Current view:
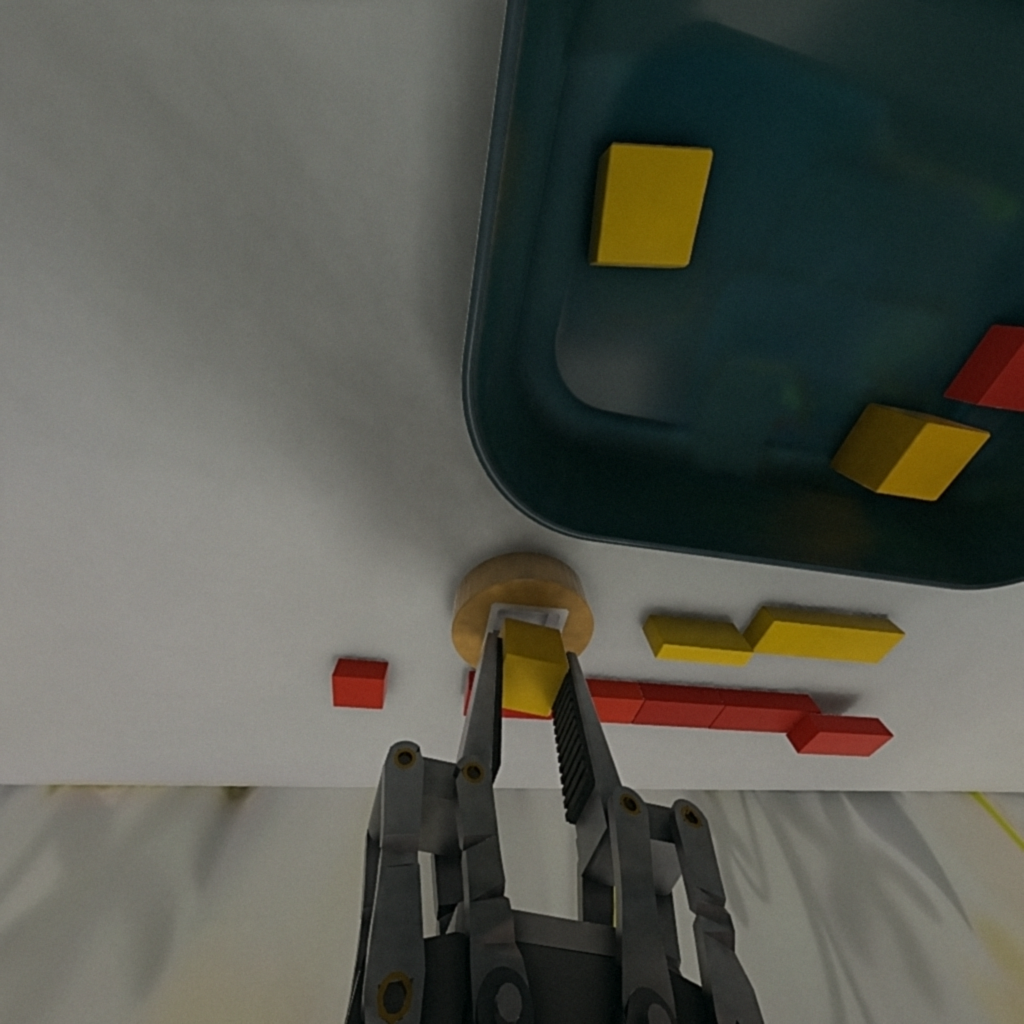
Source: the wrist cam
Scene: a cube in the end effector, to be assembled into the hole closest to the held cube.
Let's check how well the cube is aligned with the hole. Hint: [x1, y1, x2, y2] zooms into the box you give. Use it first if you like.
[470, 590, 620, 740]
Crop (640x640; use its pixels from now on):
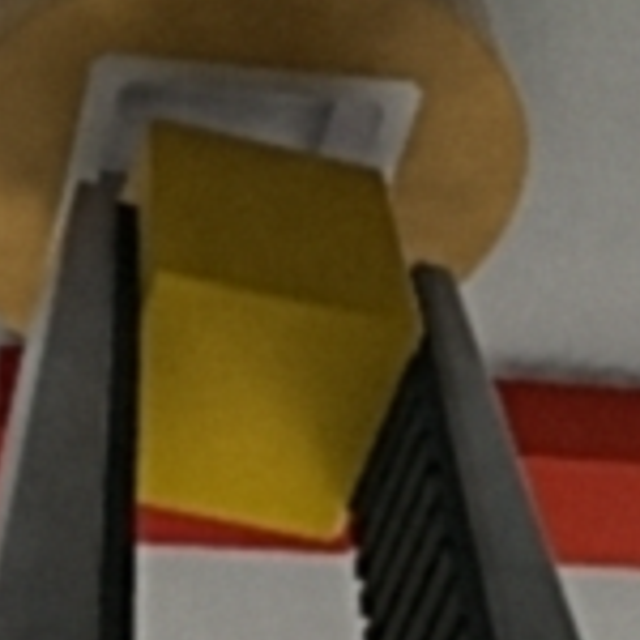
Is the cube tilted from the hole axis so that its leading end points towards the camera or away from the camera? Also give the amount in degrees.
Away, 11.9°
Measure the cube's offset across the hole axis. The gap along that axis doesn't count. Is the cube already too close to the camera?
No
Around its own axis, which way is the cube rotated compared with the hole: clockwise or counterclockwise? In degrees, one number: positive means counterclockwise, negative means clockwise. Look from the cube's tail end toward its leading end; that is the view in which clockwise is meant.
-6.3
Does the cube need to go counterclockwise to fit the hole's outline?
Yes
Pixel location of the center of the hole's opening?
(227, 189)
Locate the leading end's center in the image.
(231, 241)
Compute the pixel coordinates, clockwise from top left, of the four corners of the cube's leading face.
(148, 109), (388, 165), (309, 365), (79, 316)
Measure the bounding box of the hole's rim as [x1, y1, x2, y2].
[76, 78, 388, 288]
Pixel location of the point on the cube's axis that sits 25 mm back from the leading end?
(246, 401)
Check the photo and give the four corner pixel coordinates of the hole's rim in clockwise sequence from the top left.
(120, 78), (388, 103), (324, 288), (76, 269)
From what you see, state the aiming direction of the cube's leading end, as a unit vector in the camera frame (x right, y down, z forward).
[-0.03, -0.33, 0.94]
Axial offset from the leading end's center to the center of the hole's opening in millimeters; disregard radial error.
6.0 mm
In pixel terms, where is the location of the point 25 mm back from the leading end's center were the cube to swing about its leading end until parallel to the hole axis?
(252, 436)
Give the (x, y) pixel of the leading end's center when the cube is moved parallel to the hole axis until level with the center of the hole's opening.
(227, 201)
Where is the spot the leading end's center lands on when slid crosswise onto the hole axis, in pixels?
(232, 229)
